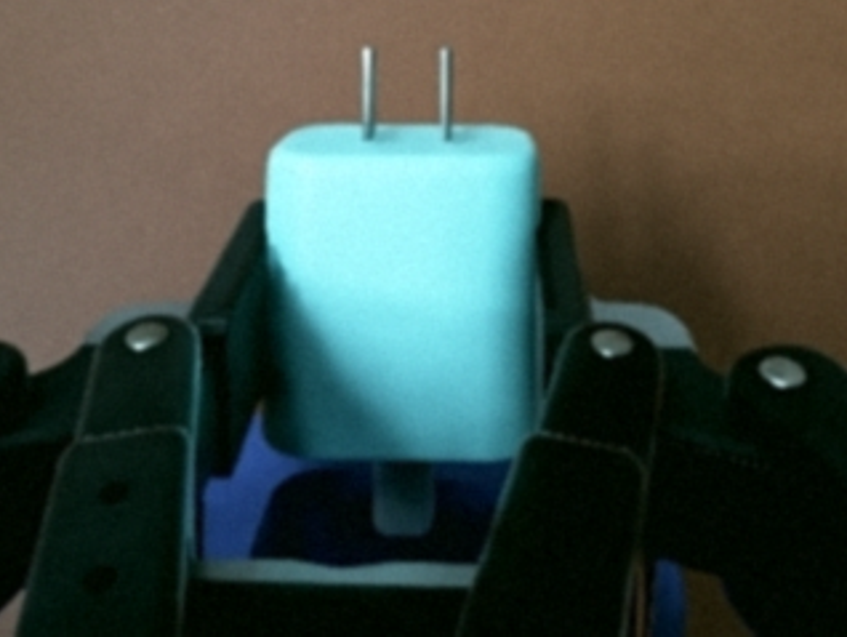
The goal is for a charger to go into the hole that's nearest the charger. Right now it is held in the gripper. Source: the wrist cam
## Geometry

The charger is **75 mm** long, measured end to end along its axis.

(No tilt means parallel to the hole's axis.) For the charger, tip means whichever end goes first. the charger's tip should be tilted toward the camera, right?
no
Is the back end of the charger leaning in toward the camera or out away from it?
away
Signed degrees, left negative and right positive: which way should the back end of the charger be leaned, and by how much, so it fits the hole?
+5°
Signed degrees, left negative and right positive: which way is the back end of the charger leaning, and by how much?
-5°
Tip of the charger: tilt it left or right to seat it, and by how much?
Left by 5°
